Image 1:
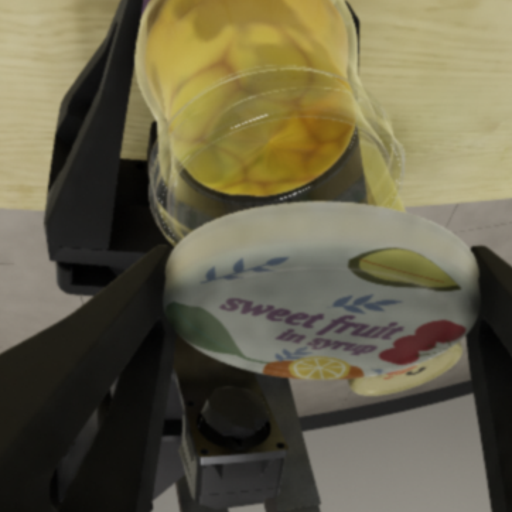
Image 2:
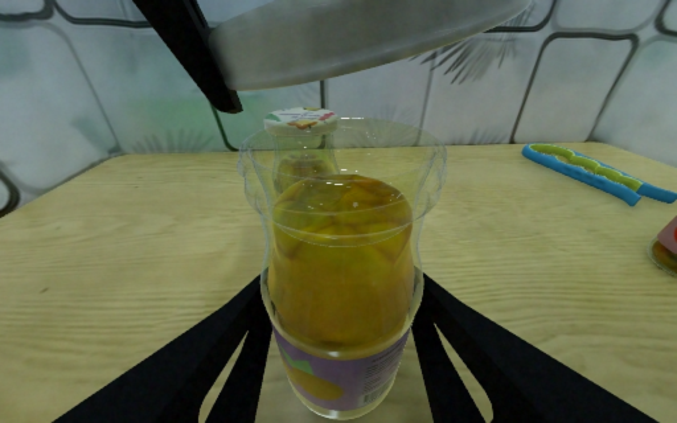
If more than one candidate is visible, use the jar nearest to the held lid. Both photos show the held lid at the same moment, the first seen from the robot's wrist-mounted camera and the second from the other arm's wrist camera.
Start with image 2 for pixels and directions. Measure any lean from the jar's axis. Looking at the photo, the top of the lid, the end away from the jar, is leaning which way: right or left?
left
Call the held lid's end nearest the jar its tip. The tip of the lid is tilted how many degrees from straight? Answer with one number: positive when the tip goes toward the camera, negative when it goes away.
-6°
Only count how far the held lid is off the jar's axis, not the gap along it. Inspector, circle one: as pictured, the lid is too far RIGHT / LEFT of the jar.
Right
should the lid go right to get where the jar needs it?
no
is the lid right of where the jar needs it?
yes
